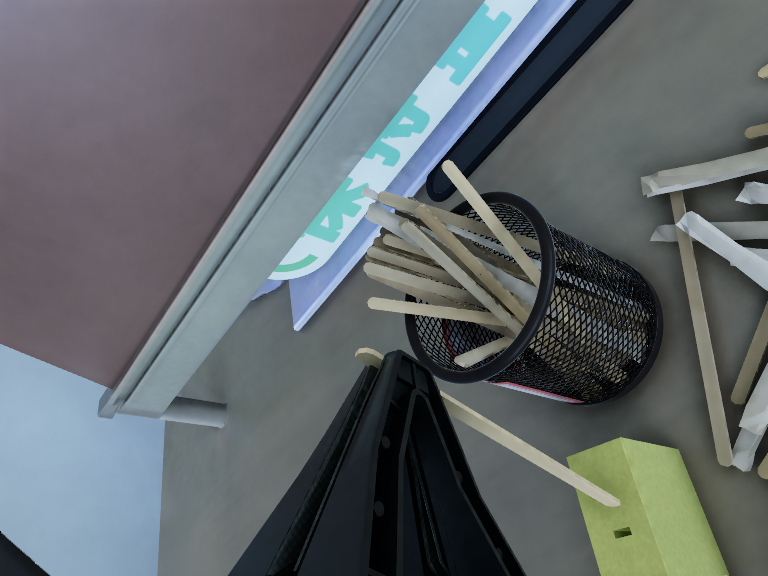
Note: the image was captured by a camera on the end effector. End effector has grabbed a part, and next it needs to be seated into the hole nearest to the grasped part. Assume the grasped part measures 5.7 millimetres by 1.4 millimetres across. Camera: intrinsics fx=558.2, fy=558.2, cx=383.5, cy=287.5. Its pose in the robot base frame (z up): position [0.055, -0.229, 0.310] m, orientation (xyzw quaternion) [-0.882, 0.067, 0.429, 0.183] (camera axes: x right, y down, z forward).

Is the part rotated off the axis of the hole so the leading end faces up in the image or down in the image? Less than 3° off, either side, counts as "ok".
down

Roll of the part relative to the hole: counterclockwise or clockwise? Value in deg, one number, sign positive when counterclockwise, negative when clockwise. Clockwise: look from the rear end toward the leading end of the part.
-6

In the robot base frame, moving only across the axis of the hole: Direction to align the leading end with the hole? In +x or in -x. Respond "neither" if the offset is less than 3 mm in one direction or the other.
neither

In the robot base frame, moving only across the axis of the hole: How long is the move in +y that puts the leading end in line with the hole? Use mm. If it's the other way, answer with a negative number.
-10

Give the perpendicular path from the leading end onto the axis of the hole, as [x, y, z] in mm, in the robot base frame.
[-1.7, -10.0, 0.0]

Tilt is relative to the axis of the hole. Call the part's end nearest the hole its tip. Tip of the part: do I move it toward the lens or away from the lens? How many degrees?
Toward the lens, 5°

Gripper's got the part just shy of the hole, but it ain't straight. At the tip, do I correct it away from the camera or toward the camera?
Toward

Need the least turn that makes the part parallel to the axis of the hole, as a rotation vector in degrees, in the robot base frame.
[13, -6, 0]

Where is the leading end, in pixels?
(615, 504)

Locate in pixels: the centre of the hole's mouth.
(622, 532)

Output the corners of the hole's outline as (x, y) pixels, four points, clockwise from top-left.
(613, 530), (629, 526), (632, 534), (615, 538)

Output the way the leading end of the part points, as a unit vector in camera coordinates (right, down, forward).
[0.69, 0.49, 0.53]

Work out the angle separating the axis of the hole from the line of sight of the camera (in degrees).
30

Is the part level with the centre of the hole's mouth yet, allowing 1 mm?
no

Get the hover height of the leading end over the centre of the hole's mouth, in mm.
5

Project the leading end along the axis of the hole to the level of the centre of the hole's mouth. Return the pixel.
(623, 505)

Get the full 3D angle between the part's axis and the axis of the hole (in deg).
14
